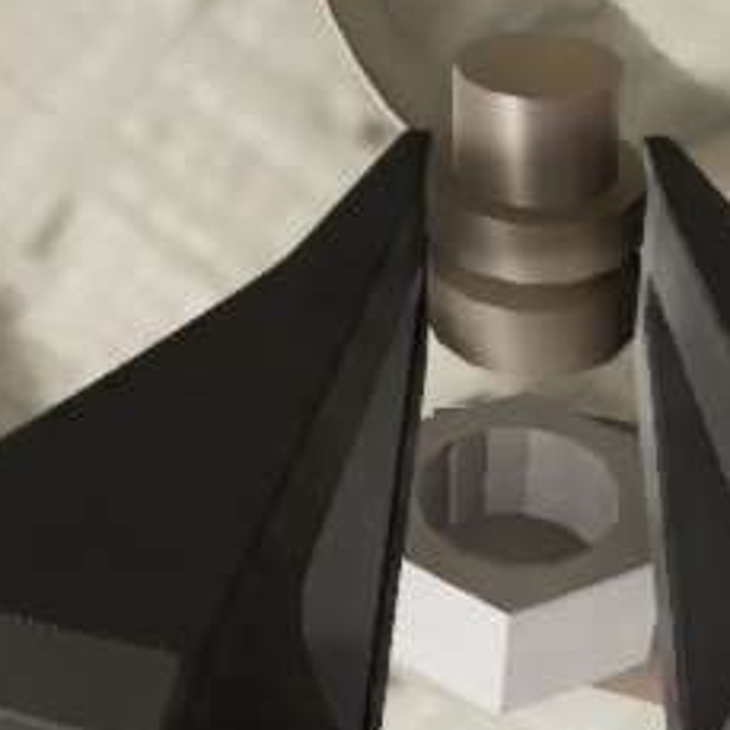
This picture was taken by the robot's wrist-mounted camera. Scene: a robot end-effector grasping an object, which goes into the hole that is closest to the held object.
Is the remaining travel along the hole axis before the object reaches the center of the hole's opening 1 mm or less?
no
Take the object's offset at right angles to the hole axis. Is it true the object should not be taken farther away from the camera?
No
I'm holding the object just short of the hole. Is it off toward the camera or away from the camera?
It's off toward the camera.
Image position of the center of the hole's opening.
(518, 492)
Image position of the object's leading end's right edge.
(638, 317)
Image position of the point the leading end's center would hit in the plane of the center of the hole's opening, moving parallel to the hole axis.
(516, 516)
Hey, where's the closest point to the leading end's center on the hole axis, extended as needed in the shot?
(533, 290)
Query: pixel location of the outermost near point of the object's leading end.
(526, 379)
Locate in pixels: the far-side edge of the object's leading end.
(536, 256)
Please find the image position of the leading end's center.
(531, 313)
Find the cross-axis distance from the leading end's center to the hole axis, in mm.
4.2
